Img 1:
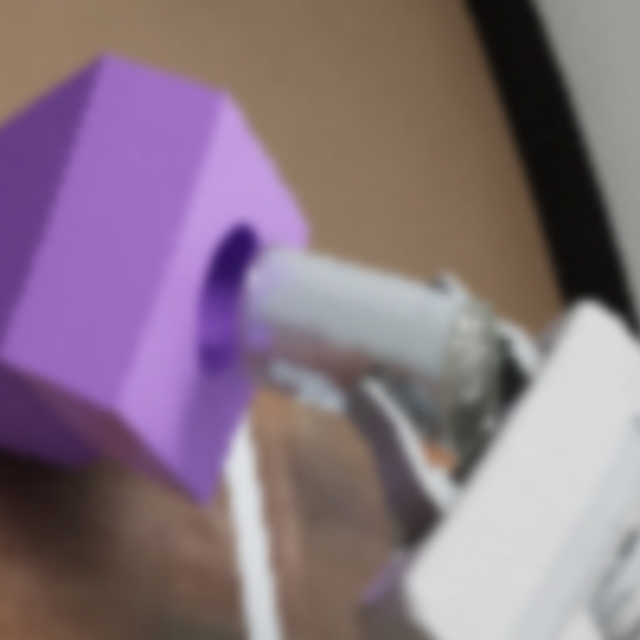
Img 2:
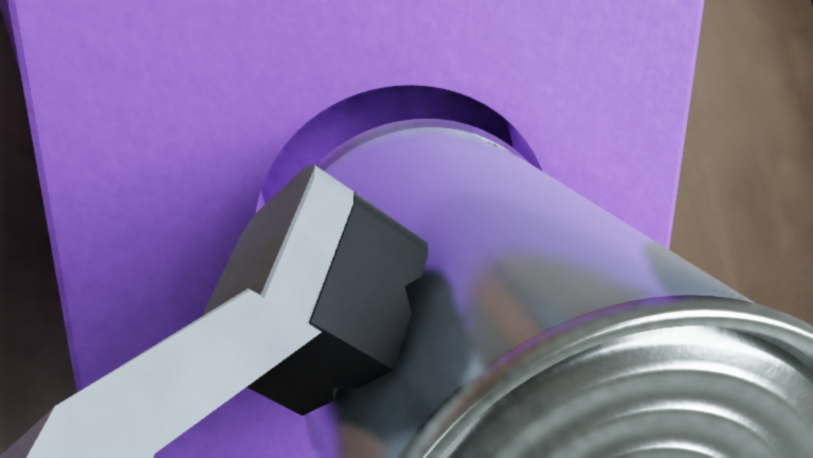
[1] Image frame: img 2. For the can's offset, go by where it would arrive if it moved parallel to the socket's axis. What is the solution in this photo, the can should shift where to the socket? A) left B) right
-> A

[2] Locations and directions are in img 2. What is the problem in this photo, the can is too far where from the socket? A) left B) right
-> B

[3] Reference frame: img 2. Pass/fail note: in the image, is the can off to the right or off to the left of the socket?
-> Off to the right

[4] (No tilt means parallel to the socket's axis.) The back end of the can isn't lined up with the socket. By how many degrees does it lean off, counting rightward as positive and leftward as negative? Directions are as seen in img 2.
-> +7°

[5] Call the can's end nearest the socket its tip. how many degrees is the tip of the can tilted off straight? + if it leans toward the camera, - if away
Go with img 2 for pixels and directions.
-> -5°
